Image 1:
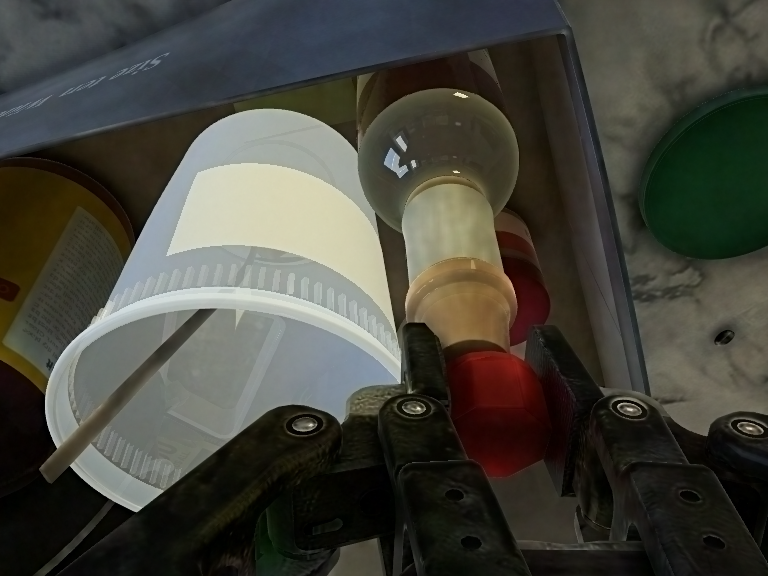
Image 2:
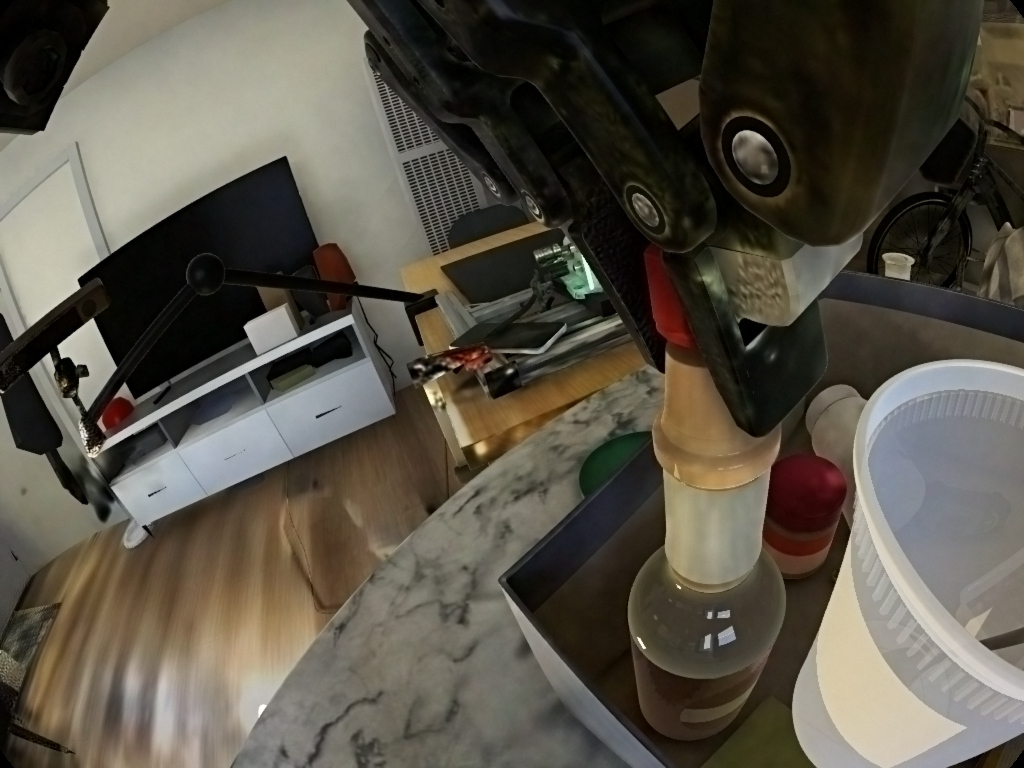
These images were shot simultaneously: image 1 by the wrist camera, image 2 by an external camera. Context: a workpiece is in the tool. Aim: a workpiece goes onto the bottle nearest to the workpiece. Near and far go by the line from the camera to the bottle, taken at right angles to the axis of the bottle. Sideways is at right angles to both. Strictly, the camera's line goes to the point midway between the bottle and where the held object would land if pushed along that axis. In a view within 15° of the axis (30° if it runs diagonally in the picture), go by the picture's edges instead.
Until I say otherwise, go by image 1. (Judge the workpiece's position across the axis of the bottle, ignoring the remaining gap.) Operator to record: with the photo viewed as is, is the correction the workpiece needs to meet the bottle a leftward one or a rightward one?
Leftward

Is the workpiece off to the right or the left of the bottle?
It's off to the right.

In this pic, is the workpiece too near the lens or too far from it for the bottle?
Too far

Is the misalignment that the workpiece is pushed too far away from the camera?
Yes

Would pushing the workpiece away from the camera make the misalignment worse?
Yes
